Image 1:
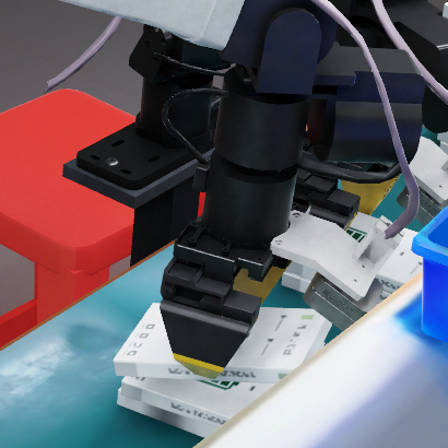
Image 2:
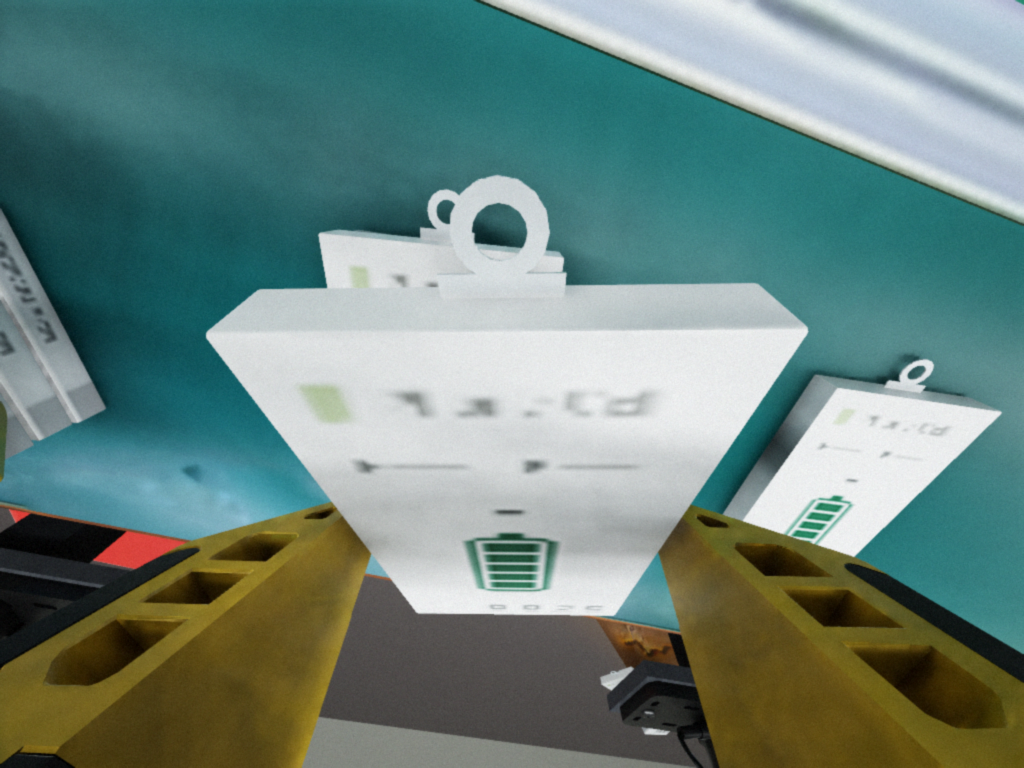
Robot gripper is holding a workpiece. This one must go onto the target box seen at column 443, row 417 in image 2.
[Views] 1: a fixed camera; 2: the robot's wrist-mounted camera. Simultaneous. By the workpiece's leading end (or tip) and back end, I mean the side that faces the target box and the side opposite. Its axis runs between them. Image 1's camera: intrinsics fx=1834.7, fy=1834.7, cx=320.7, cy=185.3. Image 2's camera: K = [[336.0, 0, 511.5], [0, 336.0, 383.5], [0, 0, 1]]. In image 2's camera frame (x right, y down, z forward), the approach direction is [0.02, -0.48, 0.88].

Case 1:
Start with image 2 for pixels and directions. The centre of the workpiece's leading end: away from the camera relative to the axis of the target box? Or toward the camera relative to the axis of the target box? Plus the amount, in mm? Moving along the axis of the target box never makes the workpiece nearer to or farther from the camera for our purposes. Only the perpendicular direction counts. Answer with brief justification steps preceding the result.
Image 2: leading end at [512, 499], target box at [443, 417]
Image 1: leading end at [225, 350], target box at [229, 380]
Let g be the gap along the axis, d the offset away from image 2's camera, and s the offset to the right in image 2
s ≈ 27.8 mm
In image 2 it looks 16.2 mm out along the axis: 0.6 g + 0.79 d - 0.13 s = 16.2
In image 1 it looks -5.0 mm across the axis (right is positive): -0.89 d - 0.45 s = -5.0
Solving: g = 44.1 mm, d = -8.4 mm
Answer: toward, 8.4 mm
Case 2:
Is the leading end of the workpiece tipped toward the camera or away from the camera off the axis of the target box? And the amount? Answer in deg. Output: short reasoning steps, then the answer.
If it were straight, the workpiece would be seen about 48° from end-on
It's seen about 61° from end-on
Its back end leans 61 - 48 = 13° away from the camera, so its leading end points toward the camera
Answer: toward, 13°
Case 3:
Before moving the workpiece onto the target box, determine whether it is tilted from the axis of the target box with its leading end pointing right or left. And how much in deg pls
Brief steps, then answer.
Leading end at [512, 499]
10 mm back along its center line: [511, 533]
If it were straight, that would be at [511, 528]
The difference has a component of 1.8 px right
At about 3.75 px/mm, that's 1.8 / 3.75 = 0.5 mm
Its back end leans asin(0.5 / 10) = 3° that way, so its leading end points left
Answer: left, 3°
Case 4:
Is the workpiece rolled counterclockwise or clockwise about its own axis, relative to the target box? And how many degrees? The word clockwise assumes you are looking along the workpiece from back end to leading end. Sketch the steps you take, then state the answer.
Across its leading end, its midline runs from [378, 498] to [648, 499]
Matched to the target box, that would run from [374, 490] to [644, 506]
So it's rolled about 6° counterclockwise
Answer: counterclockwise, 6°
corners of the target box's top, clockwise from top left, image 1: [169, 326], [335, 381], [293, 438], [120, 380]
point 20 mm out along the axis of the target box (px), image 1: [231, 357]
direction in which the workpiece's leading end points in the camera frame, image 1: [0.11, 0.90, 0.43]
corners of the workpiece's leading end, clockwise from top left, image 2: [257, 287], [759, 281], [608, 579], [423, 577]
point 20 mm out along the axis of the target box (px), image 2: [432, 449]
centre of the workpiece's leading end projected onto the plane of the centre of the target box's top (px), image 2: [514, 412]
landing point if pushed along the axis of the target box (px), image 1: [219, 403]
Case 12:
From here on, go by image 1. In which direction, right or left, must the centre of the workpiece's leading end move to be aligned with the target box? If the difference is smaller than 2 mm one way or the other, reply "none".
right
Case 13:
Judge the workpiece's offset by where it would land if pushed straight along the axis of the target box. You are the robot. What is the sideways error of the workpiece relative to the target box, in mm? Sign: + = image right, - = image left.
-5.1 mm
